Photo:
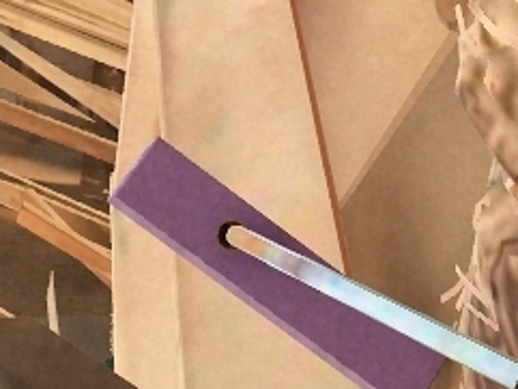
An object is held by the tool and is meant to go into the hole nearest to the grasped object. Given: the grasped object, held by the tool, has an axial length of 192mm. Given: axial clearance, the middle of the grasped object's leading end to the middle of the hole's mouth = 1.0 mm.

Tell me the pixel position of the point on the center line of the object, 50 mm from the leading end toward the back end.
(304, 269)

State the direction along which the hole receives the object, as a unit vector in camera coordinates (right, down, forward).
[-0.22, 0.12, 0.97]

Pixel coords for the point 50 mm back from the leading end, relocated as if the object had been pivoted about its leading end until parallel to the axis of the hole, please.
(270, 231)

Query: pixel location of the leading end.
(233, 234)

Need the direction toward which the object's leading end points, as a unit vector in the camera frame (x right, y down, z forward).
[-0.41, -0.09, 0.91]

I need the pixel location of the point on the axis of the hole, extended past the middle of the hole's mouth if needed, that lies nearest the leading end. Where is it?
(232, 235)

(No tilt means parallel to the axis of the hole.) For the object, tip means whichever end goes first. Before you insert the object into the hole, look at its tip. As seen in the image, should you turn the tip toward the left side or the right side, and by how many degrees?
The right side, 12 degrees

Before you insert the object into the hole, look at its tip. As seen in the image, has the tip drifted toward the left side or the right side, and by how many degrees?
The left side, 12 degrees

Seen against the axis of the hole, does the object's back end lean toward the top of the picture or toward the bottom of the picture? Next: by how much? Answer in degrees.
Down, 12 degrees

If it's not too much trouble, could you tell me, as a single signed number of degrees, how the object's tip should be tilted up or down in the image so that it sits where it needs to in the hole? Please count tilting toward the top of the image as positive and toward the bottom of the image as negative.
-12°

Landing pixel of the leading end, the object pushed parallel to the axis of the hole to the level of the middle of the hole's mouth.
(233, 234)

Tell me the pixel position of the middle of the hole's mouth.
(232, 235)
